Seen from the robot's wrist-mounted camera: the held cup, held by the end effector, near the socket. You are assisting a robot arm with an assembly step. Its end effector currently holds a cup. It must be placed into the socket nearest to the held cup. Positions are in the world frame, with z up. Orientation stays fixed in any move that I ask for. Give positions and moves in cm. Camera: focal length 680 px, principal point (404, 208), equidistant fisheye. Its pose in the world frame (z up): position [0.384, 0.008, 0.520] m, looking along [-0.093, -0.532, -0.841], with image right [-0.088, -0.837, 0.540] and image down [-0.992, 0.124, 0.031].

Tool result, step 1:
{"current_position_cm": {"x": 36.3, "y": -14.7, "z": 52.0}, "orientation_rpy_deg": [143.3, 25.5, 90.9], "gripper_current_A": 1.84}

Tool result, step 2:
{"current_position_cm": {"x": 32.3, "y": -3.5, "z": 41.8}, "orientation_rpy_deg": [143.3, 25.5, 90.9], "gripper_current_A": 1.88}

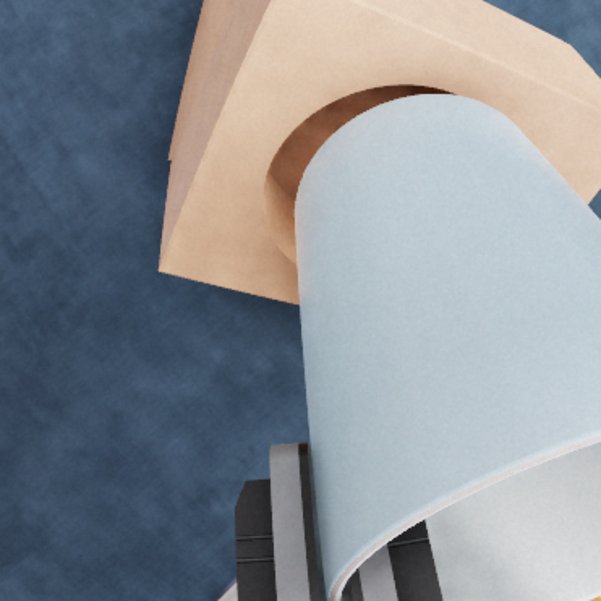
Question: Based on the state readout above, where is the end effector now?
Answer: {"x": 32.3, "y": -3.5, "z": 41.8}
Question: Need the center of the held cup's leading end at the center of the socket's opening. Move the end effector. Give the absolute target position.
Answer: {"x": 32.4, "y": -3.4, "z": 40.7}
